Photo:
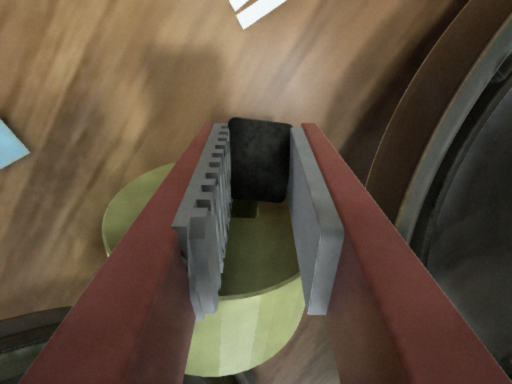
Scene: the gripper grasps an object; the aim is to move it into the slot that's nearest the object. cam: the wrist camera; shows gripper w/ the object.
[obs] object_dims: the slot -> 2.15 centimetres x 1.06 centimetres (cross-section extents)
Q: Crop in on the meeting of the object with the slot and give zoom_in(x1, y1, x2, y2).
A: zoom_in(110, 90, 340, 320)
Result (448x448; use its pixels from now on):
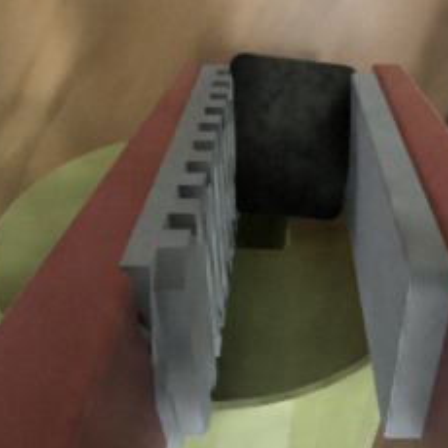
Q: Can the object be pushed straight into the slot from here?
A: No. Swing the object's back end 18.6° toward the viewer, pivoting on its leading end. Roll it 3.8° anticlockwise, as seen from its back end. Move the object 10 mm to the left and 3 mm away from the viewer. Then slide it straight in.
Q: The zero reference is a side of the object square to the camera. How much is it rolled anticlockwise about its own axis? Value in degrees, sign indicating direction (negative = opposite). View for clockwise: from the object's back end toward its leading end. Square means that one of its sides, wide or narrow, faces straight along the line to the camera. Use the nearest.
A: 2.2
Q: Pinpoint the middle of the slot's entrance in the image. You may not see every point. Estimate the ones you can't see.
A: (216, 224)
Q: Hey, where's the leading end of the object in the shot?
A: (284, 216)
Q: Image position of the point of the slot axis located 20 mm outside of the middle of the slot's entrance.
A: (220, 96)
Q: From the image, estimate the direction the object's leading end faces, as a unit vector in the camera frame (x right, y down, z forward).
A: [-0.08, 0.96, 0.25]
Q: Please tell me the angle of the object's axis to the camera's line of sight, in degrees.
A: 73.3°
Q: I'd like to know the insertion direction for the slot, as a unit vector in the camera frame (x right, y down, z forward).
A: [-0.10, 0.83, 0.55]
